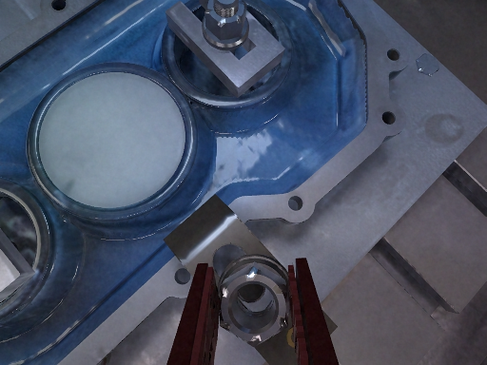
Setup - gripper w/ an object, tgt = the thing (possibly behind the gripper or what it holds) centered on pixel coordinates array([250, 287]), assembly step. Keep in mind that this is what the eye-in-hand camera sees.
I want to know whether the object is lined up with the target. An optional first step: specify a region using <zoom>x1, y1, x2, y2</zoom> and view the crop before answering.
<zoom>190, 240, 310, 360</zoom>
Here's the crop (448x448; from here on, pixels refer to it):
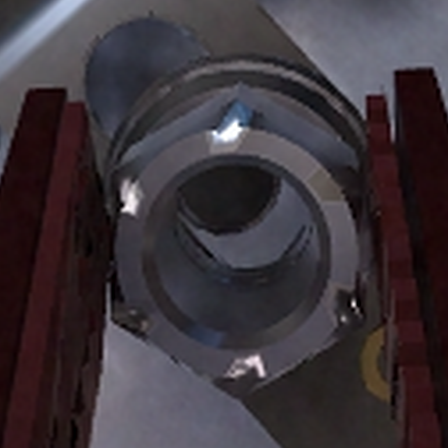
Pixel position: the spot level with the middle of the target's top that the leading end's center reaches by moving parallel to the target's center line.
[227, 177]
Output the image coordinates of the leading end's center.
[244, 197]
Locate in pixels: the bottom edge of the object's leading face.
[245, 347]
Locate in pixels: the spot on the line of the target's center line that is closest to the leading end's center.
[243, 198]
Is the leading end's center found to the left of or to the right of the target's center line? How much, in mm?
0.1 mm right
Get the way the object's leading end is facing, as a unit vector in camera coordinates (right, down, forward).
[0.07, 0.13, 0.99]
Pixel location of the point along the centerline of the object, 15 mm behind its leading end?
[239, 227]
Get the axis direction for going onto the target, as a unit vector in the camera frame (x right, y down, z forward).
[-0.06, 0.20, 0.98]
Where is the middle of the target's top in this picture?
[226, 178]
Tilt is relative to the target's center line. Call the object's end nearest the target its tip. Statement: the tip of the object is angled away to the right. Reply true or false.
true
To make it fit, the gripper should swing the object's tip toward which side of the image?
Left
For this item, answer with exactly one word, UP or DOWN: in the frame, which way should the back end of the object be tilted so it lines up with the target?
UP
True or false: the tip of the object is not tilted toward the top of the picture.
False
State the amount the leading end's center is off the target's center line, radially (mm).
0.2
